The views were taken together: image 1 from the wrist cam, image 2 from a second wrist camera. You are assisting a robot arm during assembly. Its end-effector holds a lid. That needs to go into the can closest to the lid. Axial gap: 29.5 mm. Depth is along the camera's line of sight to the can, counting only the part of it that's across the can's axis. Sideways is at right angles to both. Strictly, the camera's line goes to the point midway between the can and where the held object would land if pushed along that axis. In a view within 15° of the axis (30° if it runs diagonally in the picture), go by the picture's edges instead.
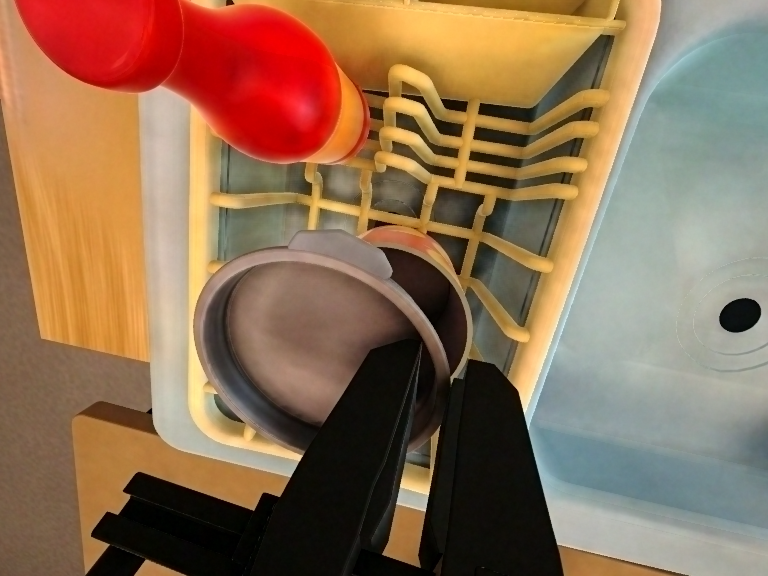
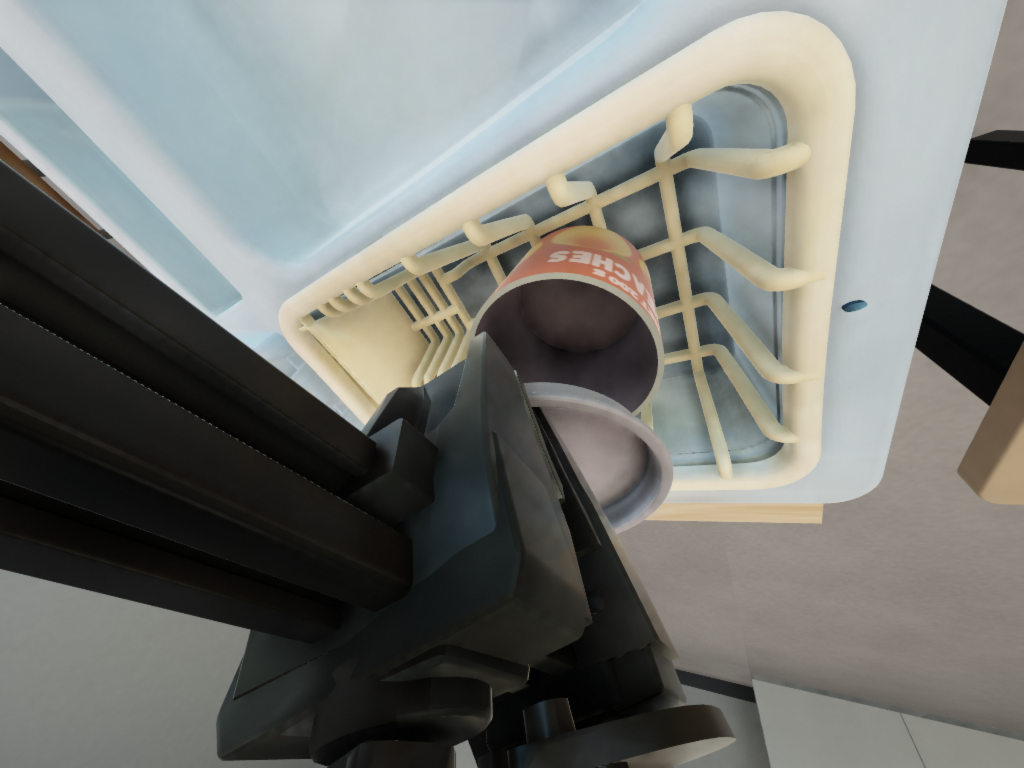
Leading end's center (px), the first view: (326, 353)
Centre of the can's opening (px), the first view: (379, 331)
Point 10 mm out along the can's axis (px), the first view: (375, 344)
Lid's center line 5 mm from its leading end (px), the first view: (319, 365)
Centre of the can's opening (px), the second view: (558, 367)
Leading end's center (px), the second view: (540, 462)
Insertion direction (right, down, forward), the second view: [0.28, -0.63, 0.73]
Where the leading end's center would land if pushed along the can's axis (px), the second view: (558, 395)
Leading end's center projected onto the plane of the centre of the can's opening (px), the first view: (350, 313)

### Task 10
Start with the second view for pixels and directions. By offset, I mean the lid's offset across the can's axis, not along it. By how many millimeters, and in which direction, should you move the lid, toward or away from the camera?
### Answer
11.8 mm toward the camera

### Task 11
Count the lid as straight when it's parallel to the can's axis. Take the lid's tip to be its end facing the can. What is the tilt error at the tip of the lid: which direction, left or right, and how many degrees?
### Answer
Left, 12°
